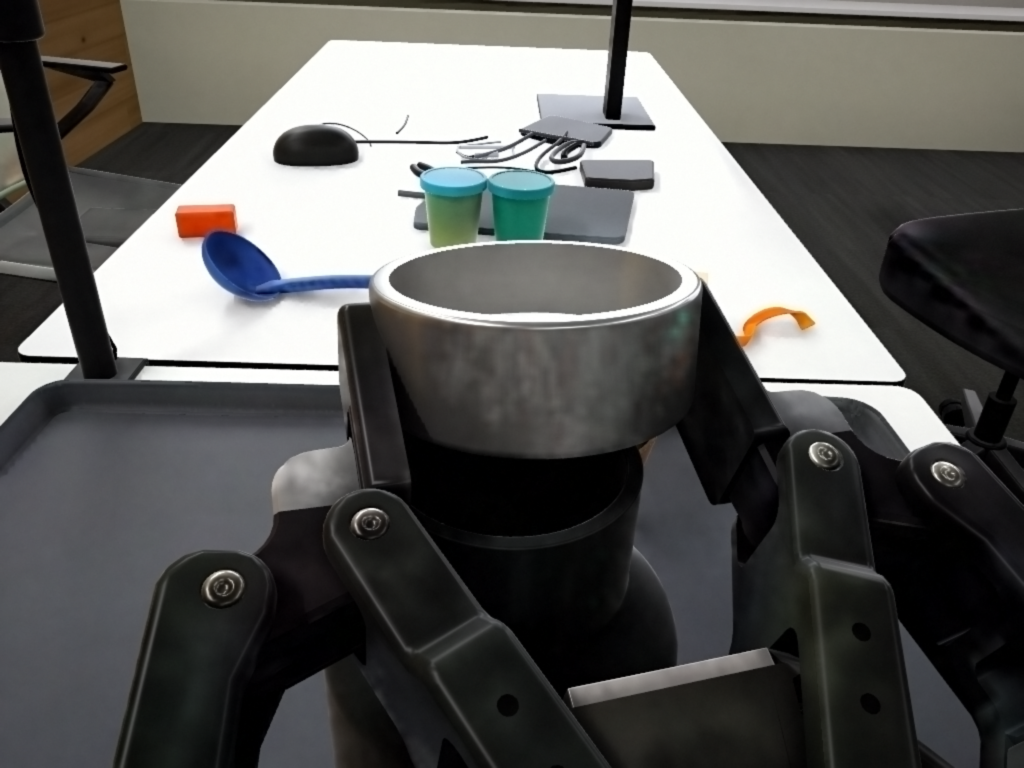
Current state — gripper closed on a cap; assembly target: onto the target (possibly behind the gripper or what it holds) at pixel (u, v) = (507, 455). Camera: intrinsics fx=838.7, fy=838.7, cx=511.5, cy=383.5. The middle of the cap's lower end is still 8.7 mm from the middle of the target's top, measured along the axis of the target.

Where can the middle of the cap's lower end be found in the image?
(534, 392)

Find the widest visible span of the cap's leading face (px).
314 px

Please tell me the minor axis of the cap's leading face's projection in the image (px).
121 px

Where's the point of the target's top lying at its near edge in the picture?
(500, 549)

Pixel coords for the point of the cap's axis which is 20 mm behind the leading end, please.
(534, 284)

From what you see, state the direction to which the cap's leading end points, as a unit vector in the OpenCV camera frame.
[0.00, 0.93, 0.37]

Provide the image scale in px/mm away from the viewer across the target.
3.3

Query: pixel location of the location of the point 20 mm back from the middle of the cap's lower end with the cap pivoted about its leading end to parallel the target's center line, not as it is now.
(540, 291)

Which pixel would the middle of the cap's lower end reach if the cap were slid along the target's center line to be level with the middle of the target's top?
(531, 431)

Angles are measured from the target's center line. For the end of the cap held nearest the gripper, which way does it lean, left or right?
left

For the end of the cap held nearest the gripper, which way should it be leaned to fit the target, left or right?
right

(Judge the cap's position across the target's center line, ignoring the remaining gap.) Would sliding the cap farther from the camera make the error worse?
Yes

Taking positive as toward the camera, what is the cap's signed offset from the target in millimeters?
-8 mm

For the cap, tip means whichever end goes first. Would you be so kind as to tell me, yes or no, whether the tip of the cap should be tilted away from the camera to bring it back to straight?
Yes

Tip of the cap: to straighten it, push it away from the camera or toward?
Away

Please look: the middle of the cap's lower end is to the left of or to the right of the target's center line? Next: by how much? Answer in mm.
Right, 4 mm

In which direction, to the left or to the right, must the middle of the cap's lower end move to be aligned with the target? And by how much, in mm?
Left, 4 mm
